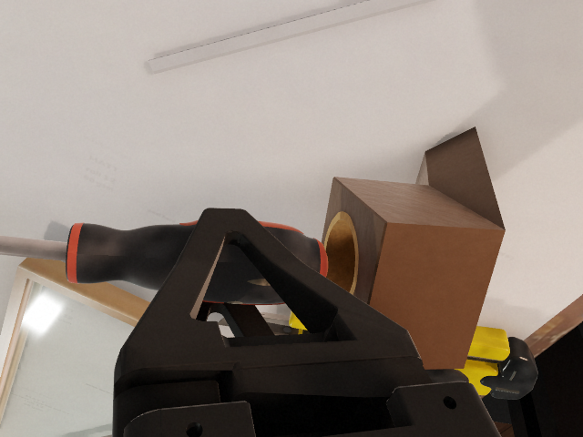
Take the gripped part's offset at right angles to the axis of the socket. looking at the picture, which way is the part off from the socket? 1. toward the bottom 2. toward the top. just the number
1
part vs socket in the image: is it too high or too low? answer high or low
low
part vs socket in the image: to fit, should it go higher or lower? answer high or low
high
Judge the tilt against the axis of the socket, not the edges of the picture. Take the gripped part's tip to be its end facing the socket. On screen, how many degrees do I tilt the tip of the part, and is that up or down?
2.0°, up
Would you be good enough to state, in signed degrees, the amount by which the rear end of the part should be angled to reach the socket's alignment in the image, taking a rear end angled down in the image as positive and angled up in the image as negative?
+2.0°
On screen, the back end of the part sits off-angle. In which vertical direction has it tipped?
Up
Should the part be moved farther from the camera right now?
Yes
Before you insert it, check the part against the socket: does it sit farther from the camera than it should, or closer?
Closer
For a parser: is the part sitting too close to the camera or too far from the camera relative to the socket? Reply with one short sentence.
It is too close to the camera.
